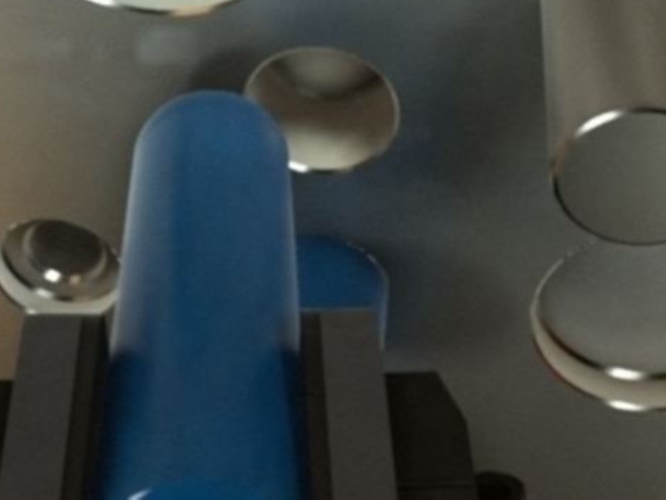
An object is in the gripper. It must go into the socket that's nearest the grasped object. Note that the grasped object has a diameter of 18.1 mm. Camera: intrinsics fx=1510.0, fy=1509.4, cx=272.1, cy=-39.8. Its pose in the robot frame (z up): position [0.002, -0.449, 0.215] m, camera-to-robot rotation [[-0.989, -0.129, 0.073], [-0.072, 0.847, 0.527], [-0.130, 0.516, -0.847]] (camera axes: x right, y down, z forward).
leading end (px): x=212, y=155
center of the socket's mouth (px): x=320, y=111
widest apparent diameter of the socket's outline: 150 px
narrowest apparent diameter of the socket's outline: 118 px
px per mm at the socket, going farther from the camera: 6.5
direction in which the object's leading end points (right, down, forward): [-0.02, -0.39, 0.92]
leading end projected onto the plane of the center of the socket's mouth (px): x=226, y=102

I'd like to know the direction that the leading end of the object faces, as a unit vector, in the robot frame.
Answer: [0.14, 0.15, -0.98]

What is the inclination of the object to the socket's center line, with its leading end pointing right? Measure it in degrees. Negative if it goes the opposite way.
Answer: -7

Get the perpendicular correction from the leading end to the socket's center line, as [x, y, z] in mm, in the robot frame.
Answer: [-11.7, -0.6, 0.0]

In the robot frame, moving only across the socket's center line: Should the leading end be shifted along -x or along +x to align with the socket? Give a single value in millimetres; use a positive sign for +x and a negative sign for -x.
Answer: -11.7

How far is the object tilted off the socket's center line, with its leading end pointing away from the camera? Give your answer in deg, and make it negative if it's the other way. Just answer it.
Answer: +10

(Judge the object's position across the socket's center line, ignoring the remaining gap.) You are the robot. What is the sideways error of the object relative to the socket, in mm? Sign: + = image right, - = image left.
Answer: -11.5 mm

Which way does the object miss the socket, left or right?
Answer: left
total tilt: 12 deg
